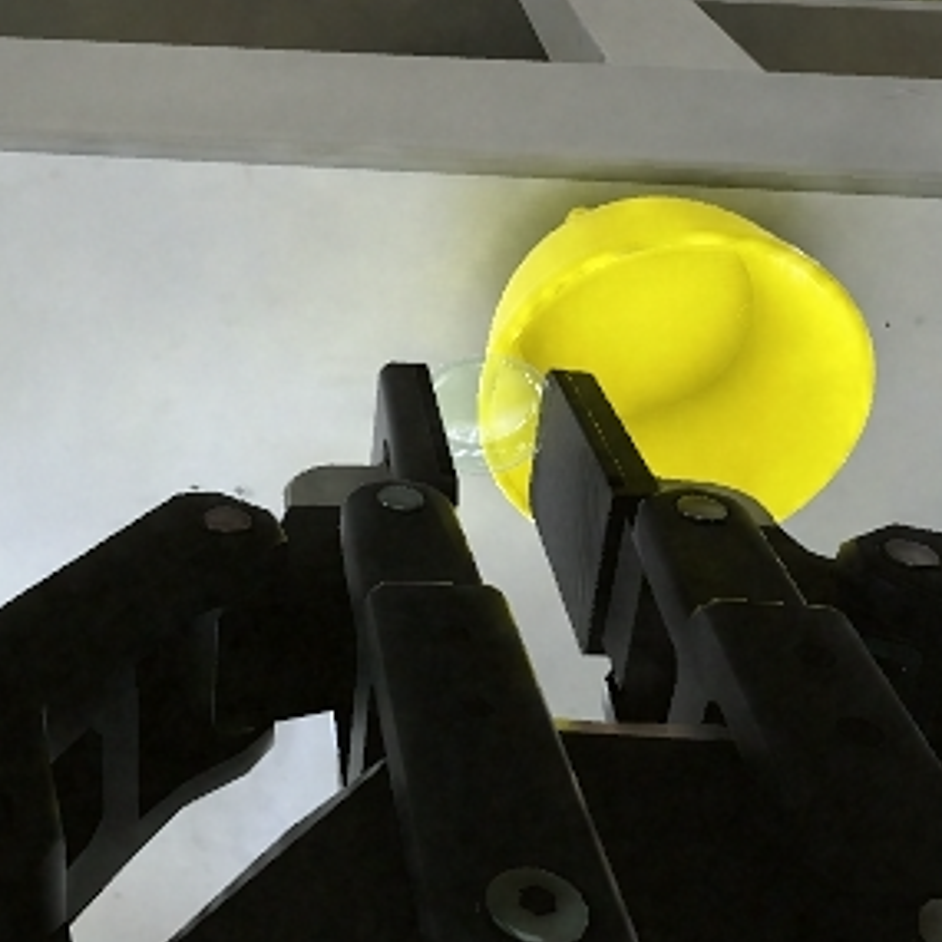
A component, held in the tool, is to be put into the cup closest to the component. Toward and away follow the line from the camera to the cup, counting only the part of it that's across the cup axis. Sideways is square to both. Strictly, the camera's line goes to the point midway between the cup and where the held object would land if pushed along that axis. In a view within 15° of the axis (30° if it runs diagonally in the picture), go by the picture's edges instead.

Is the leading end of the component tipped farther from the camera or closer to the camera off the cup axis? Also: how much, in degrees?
Closer, 7°
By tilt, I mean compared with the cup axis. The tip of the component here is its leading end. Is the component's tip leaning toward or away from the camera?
It's leaning toward the camera.
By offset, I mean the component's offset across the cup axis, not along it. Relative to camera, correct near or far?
Far
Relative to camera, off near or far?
Near
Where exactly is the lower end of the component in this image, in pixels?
[479, 402]
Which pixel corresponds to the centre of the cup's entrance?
[672, 408]
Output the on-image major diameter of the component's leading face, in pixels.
137 px
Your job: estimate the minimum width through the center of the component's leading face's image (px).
105 px
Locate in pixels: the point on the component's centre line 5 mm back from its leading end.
[483, 424]
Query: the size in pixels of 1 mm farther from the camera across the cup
5.5
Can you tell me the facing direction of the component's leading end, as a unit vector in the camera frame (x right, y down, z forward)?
[0.05, -0.60, 0.80]
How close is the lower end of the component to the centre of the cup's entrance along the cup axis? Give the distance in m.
0.0175 m
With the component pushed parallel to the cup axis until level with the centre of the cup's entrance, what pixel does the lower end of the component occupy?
[469, 341]
